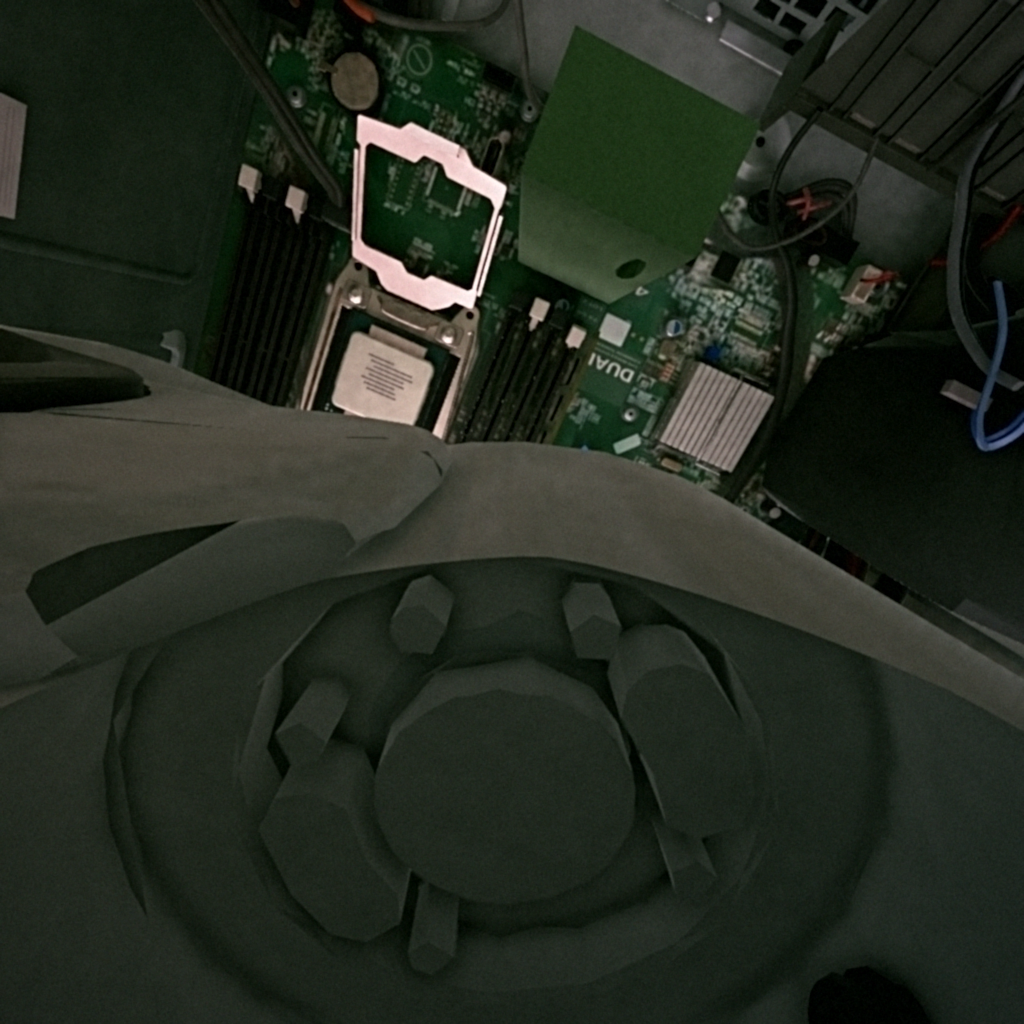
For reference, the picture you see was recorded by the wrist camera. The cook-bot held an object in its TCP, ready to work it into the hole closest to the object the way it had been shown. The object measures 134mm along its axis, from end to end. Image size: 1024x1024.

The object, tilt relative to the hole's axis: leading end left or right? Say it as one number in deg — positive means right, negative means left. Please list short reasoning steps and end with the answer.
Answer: Leading end at (591, 335)
30 mm back along its center line: (553, 419)
If it were straight, that would be at (553, 419)
The difference has a component of 0.2 px right
At about 2.89 px/mm, that's 0.2 / 2.89 = 0.1 mm
Its rear end leans asin(0.1 / 30) = 0° that way
Answer: 0
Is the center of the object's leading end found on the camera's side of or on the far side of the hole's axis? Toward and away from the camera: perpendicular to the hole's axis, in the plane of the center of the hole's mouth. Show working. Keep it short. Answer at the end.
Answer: Leading end at (591, 335), hole at (629, 270)
Gap along the axis ≈ 23.4 mm
Pushed straight in, it lands at (623, 264)
Its miss has a component of 2.0 px towards the camera
Scale that way ≈ 0.72 px/mm
Offset = 2.0 / 0.72 = 2.8 mm
Answer: Camera's side
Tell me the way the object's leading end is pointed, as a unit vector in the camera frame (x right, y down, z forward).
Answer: [0.40, -0.90, -0.18]
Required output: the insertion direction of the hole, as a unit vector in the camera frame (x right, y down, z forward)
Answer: [0.39, -0.88, -0.27]
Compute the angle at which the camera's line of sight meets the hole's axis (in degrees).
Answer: 78
